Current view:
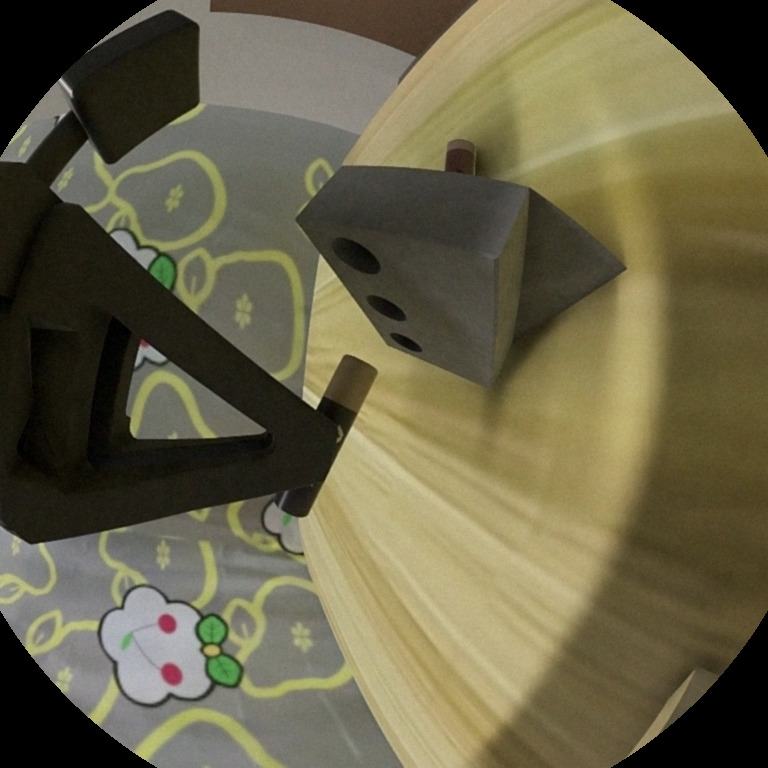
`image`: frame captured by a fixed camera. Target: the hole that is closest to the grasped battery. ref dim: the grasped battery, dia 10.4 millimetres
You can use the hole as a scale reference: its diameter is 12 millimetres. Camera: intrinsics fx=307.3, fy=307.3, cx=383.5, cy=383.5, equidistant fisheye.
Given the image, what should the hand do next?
Tilt the grasped battery's rear end 2 degrees left, pivoting on its leading end. Move the grasped battery 1.6 mm left and 2.8 mm towards the camera. Then guide it straight in.
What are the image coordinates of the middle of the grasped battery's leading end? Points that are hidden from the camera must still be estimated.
(361, 362)
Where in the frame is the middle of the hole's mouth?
(386, 308)
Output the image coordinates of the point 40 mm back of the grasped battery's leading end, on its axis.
(295, 497)
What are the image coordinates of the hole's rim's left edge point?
(366, 297)
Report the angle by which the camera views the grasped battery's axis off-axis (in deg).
82 degrees
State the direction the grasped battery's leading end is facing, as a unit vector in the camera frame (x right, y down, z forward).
[0.44, -0.89, 0.12]
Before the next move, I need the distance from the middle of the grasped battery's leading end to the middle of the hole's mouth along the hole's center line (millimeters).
15.3 mm
